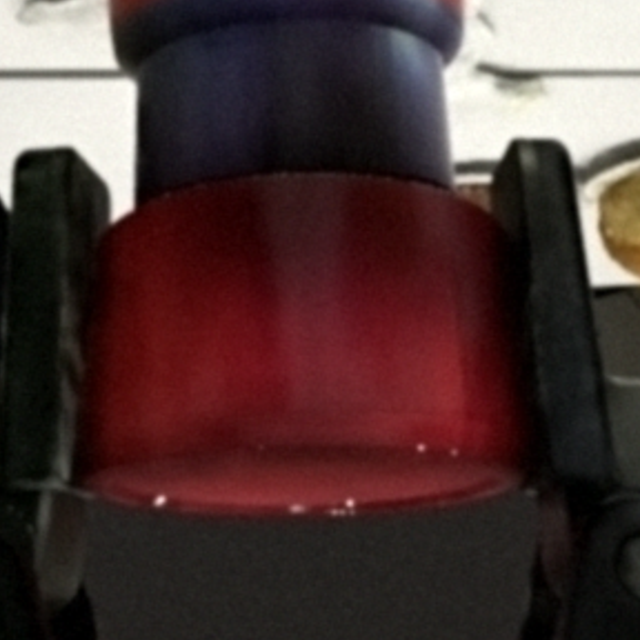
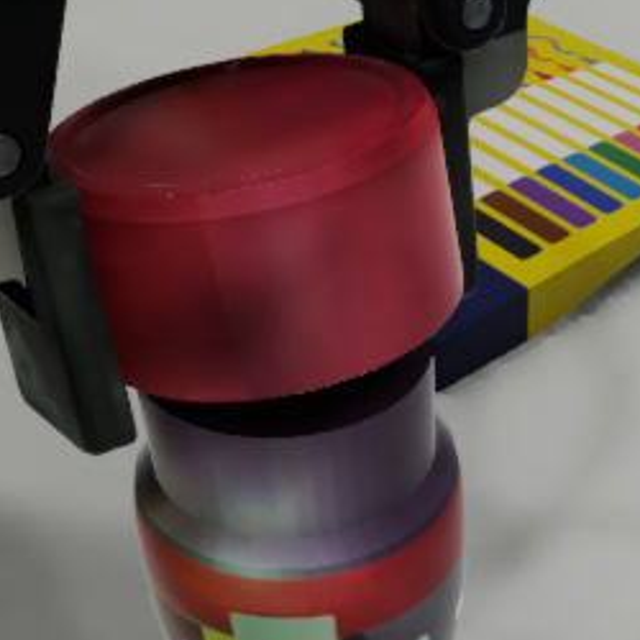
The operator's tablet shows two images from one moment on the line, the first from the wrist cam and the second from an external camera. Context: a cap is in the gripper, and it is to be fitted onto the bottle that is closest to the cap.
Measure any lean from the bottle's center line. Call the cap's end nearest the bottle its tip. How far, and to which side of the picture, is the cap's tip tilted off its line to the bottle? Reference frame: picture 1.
3° to the right

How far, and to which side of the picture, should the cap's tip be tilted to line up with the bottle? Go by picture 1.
3° to the left

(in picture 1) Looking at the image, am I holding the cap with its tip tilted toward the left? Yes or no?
No

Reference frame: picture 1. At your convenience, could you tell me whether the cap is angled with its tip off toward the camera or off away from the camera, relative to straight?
Away

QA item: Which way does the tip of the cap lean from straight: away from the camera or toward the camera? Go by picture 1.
The tip leans 10° away from the camera.

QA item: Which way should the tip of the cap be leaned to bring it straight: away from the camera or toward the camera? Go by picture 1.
The tip should be leaned 10° toward the camera.
